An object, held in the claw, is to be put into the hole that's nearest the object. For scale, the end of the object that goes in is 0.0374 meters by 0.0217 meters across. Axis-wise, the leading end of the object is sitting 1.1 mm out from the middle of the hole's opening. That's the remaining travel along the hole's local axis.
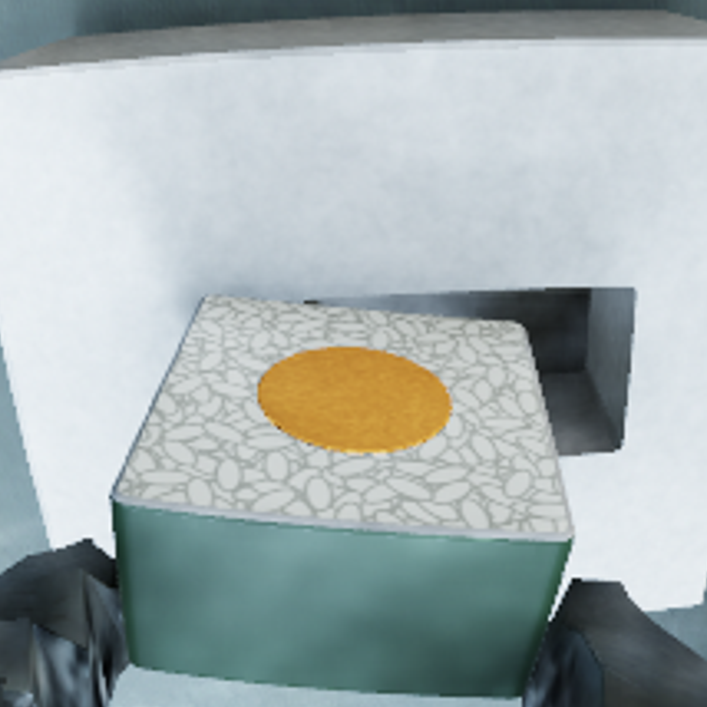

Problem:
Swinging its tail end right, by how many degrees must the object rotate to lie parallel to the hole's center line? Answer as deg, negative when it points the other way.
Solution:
+2
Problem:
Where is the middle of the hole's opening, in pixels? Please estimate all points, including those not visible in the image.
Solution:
(472, 381)
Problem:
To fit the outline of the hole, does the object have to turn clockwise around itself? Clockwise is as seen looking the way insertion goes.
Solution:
no
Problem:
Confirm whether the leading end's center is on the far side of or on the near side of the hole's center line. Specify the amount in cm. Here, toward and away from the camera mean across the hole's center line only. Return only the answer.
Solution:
near side, 0.2 cm
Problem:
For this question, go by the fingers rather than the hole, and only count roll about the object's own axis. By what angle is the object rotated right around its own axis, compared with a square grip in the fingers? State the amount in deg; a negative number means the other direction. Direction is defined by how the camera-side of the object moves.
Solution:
-2
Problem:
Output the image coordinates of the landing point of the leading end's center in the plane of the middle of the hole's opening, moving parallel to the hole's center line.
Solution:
(356, 380)
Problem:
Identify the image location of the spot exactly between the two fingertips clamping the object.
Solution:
(333, 598)
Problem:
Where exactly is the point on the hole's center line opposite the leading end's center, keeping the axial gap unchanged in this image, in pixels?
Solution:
(473, 386)
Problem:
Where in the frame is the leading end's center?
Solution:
(356, 384)
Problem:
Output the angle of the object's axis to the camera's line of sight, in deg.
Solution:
32°
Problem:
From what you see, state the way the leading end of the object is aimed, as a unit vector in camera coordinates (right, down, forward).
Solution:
[0.05, -0.37, 0.93]
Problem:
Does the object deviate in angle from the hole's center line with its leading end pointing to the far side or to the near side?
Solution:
near side
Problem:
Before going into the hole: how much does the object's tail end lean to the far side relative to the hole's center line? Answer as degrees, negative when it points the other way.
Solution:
+4
